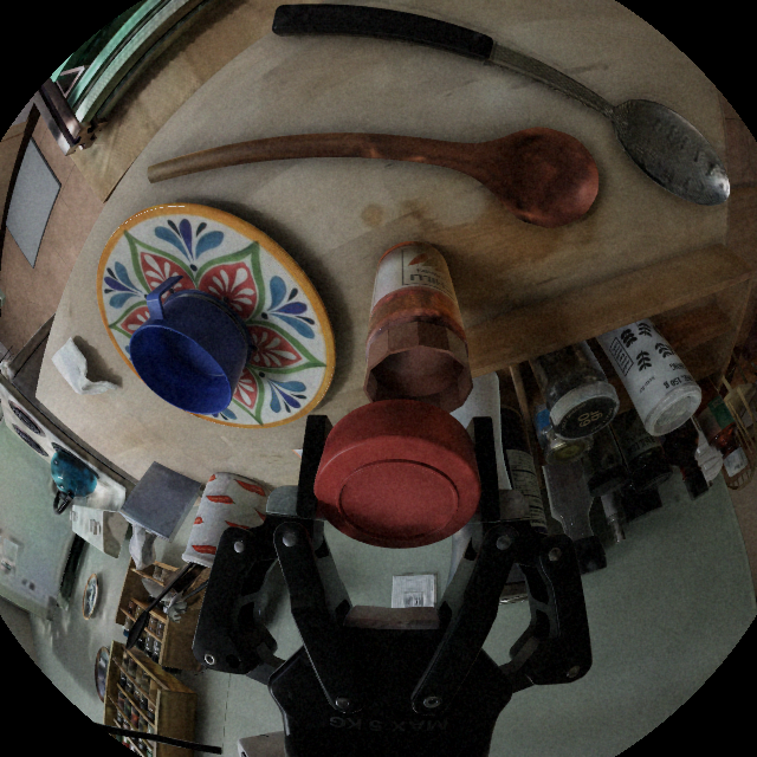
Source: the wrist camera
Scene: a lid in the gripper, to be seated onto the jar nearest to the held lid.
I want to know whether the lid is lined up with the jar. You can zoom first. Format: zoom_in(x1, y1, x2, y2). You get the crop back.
zoom_in(250, 330, 530, 610)
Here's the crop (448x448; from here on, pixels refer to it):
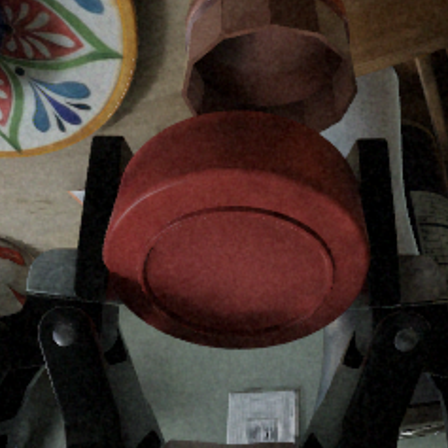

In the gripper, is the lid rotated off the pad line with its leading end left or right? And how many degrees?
right, 1°

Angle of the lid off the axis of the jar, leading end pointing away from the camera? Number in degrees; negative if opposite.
20
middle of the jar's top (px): [269, 93]
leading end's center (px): [238, 215]
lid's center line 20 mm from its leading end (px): [236, 280]
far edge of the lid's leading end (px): [240, 292]
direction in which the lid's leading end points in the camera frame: [0.08, -0.43, 0.90]
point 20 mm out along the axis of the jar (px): [272, 151]
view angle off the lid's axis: 42°
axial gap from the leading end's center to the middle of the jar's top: 38.5 mm
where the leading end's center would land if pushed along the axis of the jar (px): [240, 93]
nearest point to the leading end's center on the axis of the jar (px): [274, 216]
